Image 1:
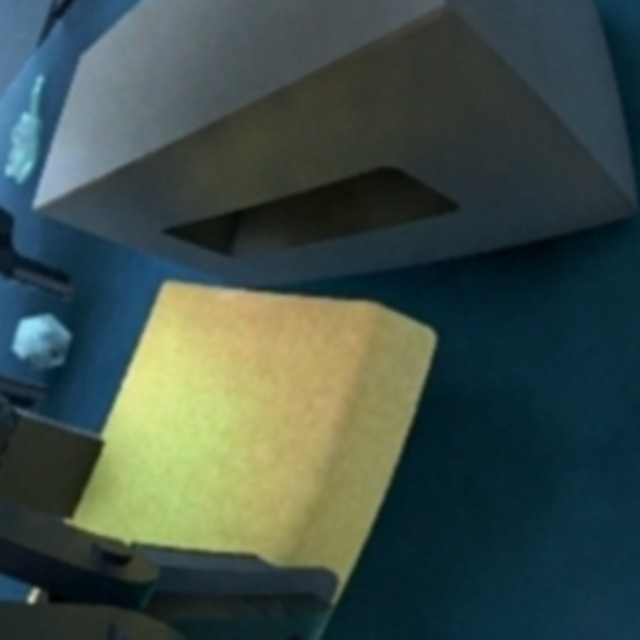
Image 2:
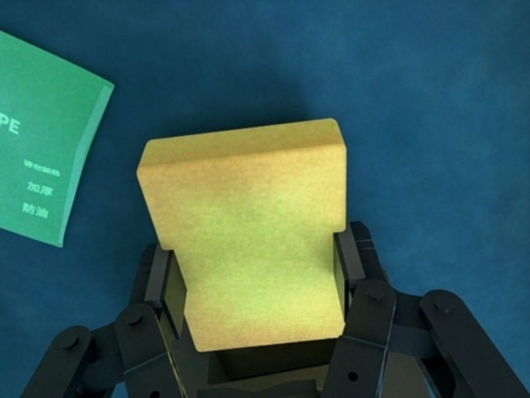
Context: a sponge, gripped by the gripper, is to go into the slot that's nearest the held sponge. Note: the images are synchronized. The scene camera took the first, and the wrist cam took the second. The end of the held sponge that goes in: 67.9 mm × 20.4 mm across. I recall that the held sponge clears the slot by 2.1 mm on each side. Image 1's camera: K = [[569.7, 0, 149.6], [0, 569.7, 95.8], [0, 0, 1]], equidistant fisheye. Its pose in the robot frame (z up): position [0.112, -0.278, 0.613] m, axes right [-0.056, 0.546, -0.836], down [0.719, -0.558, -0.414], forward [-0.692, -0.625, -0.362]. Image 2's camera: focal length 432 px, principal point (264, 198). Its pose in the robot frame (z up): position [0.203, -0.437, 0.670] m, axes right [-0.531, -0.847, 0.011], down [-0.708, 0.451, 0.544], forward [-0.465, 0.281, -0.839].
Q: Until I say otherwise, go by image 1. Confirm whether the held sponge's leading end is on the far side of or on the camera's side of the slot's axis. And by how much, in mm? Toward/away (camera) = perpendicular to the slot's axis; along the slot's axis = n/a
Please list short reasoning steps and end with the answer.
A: Image 1: leading end at (280, 303), slot at (290, 224)
Image 2: leading end at (269, 327), slot at (279, 350)
Let g be the gap along the axis, d the offset away from image 1's camera, and s the offset to the right in image 1
s ≈ 0.2 mm
In image 1 it looks 16.5 mm out along the axis: 0.95 g + 0.32 d = 16.5
In image 2 it looks -0.1 mm across the axis (right is positive): 0.9 d - 0.45 s = -0.1
Solving: g = 17.4 mm, d = 0.0 mm
Answer: 0.0 mm

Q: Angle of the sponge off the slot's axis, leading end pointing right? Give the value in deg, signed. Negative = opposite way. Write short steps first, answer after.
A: Leading end at (280, 303)
50 mm back along its center line: (196, 527)
If it were straight, that would be at (234, 539)
The difference has a component of 40.8 px left
At about 5.09 px/mm, that's 40.8 / 5.09 = 8.0 mm
Its rear end leans asin(8.0 / 50) = 9° that way, so its leading end points right
Answer: 9

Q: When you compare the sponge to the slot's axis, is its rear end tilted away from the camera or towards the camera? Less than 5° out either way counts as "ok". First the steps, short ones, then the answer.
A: If it were straight, the sponge would be seen about 79° from end-on
It's seen about 82° from end-on
Its rear end leans 82 - 79 = 3° away from the camera, so its leading end points towards the camera
Answer: ok
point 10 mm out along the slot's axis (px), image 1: (284, 269)
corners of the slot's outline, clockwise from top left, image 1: (156, 230), (390, 163), (466, 208), (231, 258)
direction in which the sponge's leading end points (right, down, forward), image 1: [0.35, -0.85, 0.40]
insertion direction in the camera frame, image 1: [0.21, -0.85, 0.48]
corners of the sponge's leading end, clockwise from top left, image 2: (200, 316), (337, 302), (345, 338), (196, 353)
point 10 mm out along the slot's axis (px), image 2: (273, 337)
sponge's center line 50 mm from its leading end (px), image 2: (254, 251)
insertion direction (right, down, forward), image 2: [0.26, 0.81, 0.53]
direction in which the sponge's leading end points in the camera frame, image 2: [0.12, 0.78, 0.61]
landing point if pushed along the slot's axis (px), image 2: (278, 350)
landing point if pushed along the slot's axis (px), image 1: (291, 224)
